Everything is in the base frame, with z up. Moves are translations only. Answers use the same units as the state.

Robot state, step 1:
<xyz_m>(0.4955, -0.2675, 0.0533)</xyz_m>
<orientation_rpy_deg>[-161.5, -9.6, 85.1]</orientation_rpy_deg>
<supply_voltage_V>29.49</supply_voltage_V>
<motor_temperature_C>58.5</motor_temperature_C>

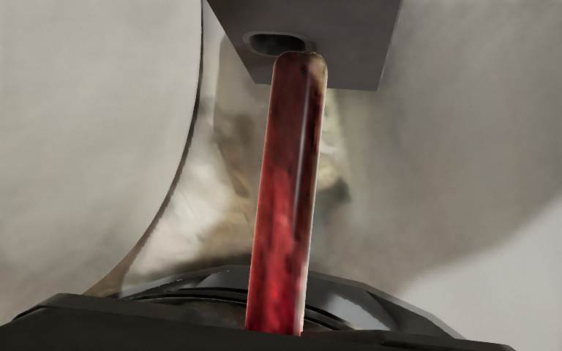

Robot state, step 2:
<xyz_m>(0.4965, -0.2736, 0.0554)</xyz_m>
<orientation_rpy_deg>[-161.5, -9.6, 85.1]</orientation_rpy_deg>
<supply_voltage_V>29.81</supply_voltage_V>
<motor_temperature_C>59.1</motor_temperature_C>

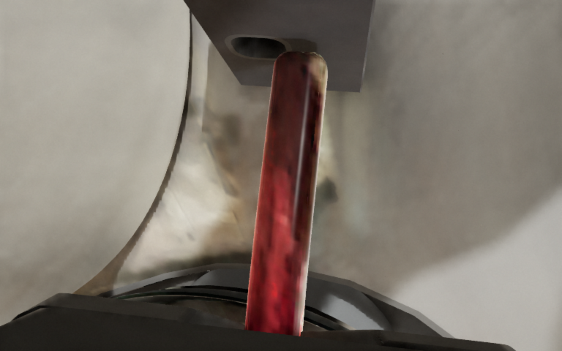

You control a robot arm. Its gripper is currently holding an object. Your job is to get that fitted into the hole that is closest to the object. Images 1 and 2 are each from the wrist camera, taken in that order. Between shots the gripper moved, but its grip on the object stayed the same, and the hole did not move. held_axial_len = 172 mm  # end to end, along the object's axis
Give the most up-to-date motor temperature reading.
59.1 C
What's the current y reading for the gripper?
-0.2736 m
